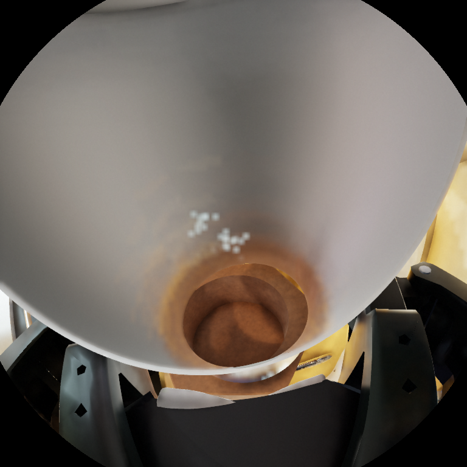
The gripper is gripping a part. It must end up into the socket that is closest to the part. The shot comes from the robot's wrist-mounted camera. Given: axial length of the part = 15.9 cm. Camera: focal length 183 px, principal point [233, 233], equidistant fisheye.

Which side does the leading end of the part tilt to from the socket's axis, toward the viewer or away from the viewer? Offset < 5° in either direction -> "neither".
away
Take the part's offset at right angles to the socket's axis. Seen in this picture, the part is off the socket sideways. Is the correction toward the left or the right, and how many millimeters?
Toward the left, 8.7 mm
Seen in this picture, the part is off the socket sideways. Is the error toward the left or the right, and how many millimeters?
Toward the right, 8.7 mm
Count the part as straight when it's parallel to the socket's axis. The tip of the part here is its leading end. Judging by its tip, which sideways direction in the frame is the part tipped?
Right
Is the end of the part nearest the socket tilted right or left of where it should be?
right
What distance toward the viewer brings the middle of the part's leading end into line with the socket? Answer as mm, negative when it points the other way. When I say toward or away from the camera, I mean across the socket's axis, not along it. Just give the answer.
-10.8
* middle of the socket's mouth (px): [230, 317]
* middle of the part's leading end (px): [245, 316]
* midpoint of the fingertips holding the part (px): [237, 263]
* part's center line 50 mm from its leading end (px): [231, 264]
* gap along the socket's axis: 15.6 mm
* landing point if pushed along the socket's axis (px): [247, 327]
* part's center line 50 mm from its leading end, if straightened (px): [232, 249]
